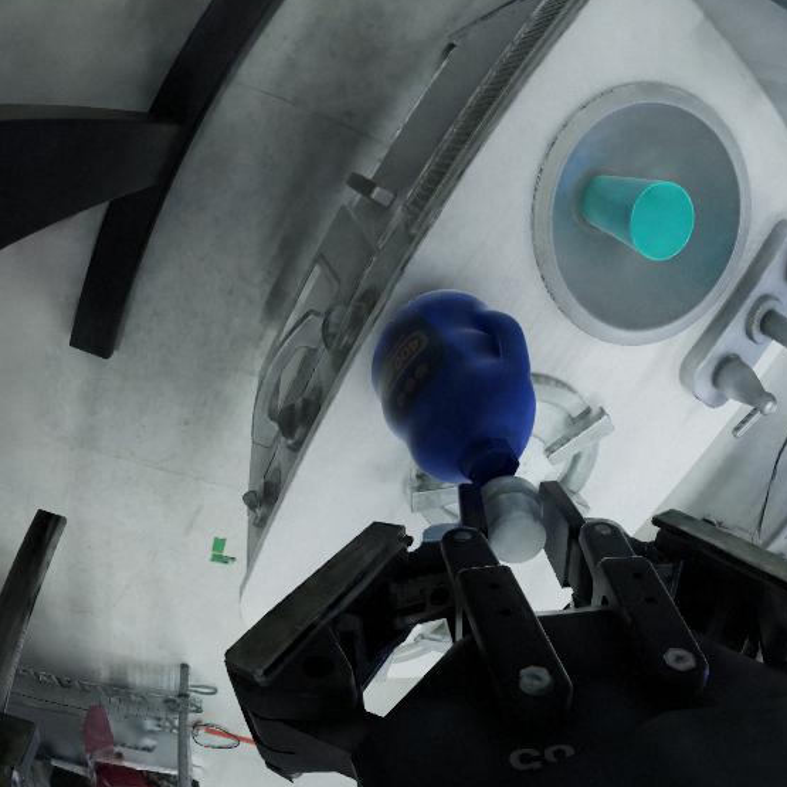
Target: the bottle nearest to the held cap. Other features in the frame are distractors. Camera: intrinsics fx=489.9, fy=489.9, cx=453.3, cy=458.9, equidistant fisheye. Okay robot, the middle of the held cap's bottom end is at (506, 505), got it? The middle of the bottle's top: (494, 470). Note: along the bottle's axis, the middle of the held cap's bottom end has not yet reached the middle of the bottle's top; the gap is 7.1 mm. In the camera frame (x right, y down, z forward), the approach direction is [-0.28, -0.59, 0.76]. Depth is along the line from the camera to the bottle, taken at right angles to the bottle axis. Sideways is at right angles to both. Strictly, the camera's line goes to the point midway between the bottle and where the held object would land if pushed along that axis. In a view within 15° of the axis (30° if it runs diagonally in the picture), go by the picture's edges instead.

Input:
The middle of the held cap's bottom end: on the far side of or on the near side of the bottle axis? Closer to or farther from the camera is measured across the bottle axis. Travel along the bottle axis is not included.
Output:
far side
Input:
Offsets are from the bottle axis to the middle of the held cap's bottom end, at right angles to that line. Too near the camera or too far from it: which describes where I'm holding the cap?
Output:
Too far from it.
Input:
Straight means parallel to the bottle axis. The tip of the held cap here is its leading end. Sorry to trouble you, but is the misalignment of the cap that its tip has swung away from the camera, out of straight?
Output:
Yes
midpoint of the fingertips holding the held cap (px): (508, 507)
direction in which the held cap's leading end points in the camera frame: [-0.06, -0.40, 0.91]
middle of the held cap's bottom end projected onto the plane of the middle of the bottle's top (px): (500, 492)
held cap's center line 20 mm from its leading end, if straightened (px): (528, 544)
